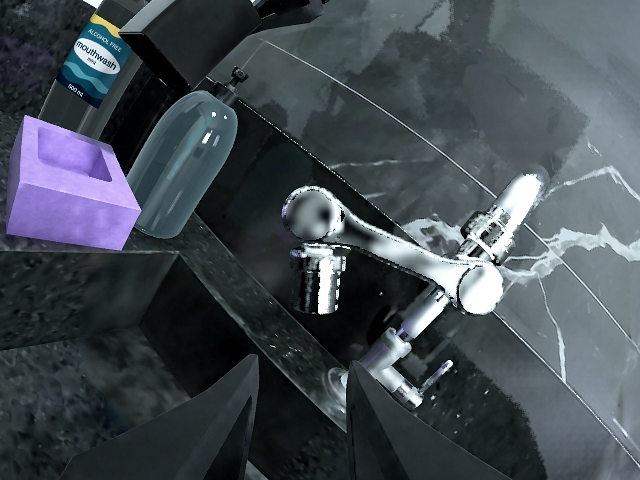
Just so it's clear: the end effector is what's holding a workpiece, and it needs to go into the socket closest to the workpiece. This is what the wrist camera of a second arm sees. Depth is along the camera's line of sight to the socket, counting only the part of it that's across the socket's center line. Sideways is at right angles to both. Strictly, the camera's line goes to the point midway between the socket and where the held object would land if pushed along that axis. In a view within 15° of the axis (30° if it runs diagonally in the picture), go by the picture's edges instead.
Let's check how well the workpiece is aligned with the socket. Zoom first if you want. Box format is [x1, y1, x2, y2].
[0, 0, 350, 350]
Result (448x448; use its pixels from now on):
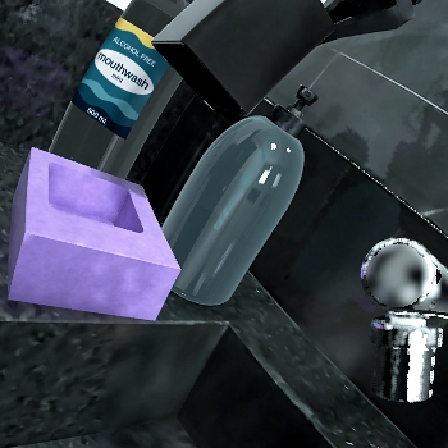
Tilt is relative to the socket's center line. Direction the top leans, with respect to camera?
Away from the camera.
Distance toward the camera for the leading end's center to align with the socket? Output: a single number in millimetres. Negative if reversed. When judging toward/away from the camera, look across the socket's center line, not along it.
7.3
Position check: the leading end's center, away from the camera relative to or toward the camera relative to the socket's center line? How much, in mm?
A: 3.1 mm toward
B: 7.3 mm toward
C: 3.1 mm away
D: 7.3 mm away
D
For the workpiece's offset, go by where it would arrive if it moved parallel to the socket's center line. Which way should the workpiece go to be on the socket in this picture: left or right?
left
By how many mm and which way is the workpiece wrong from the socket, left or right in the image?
21.3 mm right
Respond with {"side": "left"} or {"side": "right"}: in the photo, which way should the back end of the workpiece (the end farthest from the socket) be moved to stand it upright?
{"side": "left"}
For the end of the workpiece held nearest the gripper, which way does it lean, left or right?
right
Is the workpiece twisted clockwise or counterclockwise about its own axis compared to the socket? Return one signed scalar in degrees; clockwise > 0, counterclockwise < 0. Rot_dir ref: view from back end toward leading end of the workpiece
0
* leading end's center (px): (196, 77)
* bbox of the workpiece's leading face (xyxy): [148, 41, 250, 118]
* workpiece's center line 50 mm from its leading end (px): (250, 24)
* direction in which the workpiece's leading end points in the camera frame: [-0.58, 0.81, -0.11]
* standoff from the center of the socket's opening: 97.3 mm
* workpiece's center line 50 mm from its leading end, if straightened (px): (245, 13)
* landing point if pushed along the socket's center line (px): (121, 205)
